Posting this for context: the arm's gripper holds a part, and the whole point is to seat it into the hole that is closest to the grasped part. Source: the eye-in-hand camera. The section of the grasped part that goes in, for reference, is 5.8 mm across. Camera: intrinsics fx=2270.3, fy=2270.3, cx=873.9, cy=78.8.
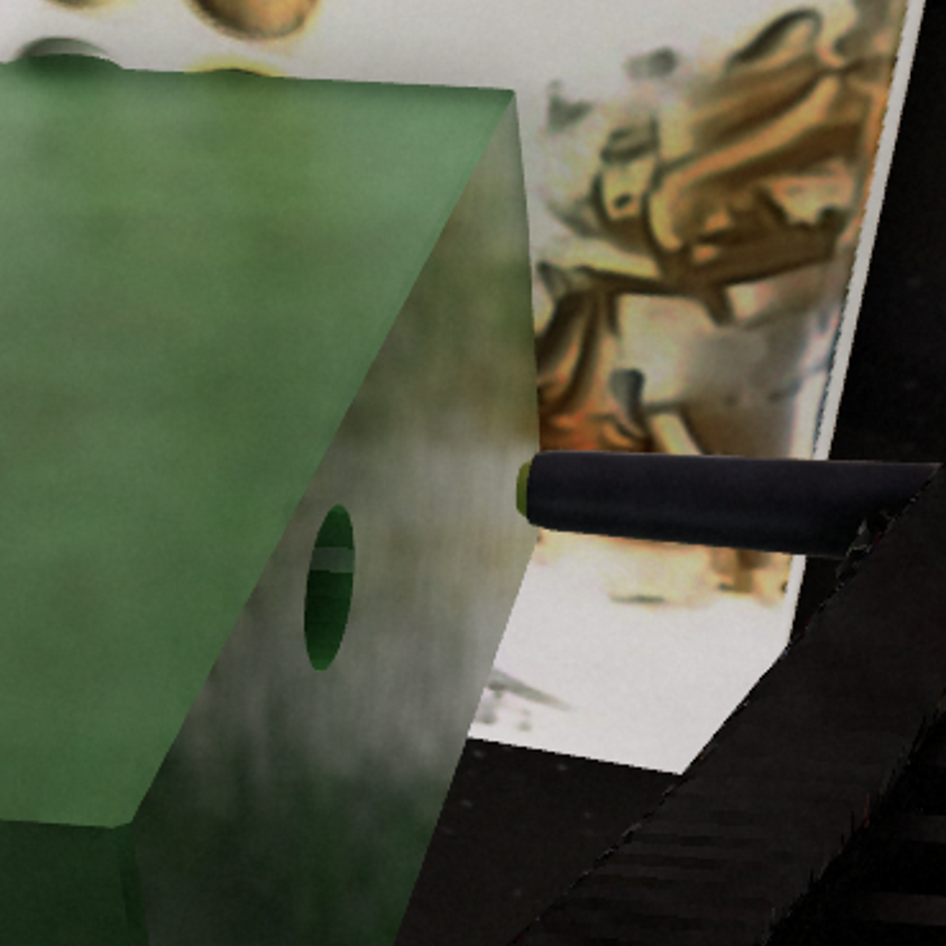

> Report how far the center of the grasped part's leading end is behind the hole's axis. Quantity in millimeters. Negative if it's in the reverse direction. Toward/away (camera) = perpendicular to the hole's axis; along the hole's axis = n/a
+7.5
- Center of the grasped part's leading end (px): (521, 487)
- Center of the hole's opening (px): (330, 587)
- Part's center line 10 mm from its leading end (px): (681, 498)
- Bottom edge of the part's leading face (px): (517, 526)
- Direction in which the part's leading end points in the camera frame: [-1.00, -0.05, 0.07]
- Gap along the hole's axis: 9.1 mm
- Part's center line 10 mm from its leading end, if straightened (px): (681, 498)
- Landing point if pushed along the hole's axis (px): (376, 478)
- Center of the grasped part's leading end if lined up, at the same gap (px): (484, 597)
